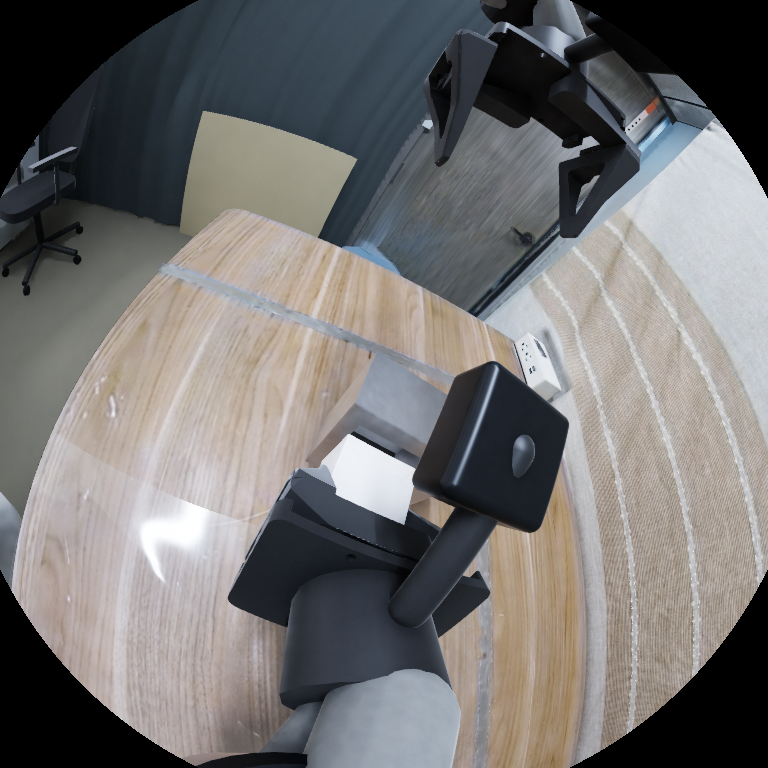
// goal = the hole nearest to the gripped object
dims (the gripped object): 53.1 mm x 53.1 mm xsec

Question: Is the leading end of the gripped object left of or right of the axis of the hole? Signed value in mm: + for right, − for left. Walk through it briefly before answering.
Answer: Leading end at (366, 465), hole at (375, 456)
Gap along the axis ≈ 13.2 mm
Pushed straight in, it lands at (371, 450)
Its miss has a component of 5.7 px left
Scale that way ≈ 1.34 px/mm
Offset = 5.7 / 1.34 = 4.3 mm
Answer: -4.3

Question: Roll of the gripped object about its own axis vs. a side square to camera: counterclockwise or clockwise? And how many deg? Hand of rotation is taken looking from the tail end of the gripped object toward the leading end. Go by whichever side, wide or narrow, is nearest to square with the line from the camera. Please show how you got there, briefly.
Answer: Across its leading end, its midline runs from (334, 448) to (397, 480)
Square to the camera, that would run from (331, 452) to (401, 476)
So it's rolled about 18° clockwise
Answer: 18 degrees clockwise

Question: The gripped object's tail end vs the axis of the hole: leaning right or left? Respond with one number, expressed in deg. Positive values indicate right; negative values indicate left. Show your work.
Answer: Leading end at (366, 465)
20 mm back along its center line: (358, 489)
If it were straight, that would be at (358, 489)
The difference has a component of 0.2 px left
At about 1.47 px/mm, that's 0.2 / 1.47 = 0.1 mm
Its tail end leans asin(0.1 / 20) = 0° that way
Answer: 0

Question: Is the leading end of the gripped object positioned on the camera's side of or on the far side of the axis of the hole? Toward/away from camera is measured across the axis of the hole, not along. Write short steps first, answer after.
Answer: Leading end at (366, 465), hole at (375, 456)
Gap along the axis ≈ 13.2 mm
Pushed straight in, it lands at (371, 450)
Its miss has a component of 5.4 px towards the camera
Scale that way ≈ 0.65 px/mm
Offset = 5.4 / 0.65 = 8.3 mm
Answer: camera's side

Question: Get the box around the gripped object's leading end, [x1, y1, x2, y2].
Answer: [322, 433, 417, 488]

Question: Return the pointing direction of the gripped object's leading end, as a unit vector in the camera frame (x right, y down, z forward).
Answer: [0.26, -0.69, 0.68]

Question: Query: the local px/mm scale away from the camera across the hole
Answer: 0.6

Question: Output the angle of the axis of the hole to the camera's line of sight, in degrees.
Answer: 61
